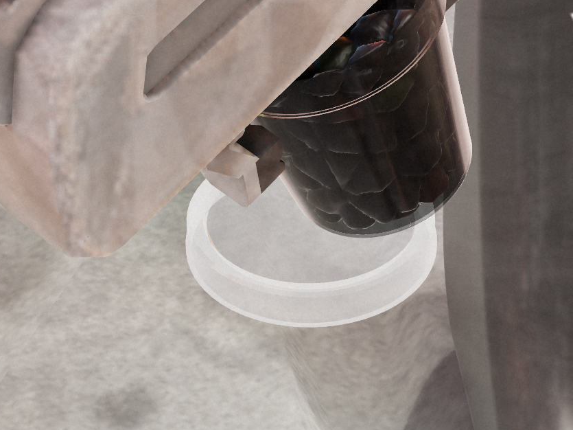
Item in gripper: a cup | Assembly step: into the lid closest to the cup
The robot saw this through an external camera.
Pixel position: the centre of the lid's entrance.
(310, 212)

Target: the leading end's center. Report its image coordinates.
(384, 171)

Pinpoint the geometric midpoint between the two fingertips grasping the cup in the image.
(338, 87)

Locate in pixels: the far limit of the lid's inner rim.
(311, 147)

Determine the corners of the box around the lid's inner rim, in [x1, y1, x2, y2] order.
[203, 148, 418, 282]

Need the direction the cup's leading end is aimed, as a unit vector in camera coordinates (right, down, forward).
[0.34, 0.67, 0.66]

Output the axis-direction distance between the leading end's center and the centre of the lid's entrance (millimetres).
8.8 mm

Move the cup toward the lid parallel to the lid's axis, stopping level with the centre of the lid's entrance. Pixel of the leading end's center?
(383, 196)

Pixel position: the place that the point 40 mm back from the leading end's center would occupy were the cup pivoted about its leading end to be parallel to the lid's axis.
(385, 50)

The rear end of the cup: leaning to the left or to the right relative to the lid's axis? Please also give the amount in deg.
Left, 17°

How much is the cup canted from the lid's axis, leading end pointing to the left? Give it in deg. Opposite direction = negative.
-17

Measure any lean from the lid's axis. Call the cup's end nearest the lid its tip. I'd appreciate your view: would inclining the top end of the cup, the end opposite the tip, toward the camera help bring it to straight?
No

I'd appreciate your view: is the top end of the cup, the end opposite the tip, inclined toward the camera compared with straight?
Yes

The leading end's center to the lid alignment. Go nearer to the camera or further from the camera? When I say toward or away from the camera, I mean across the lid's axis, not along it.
Nearer
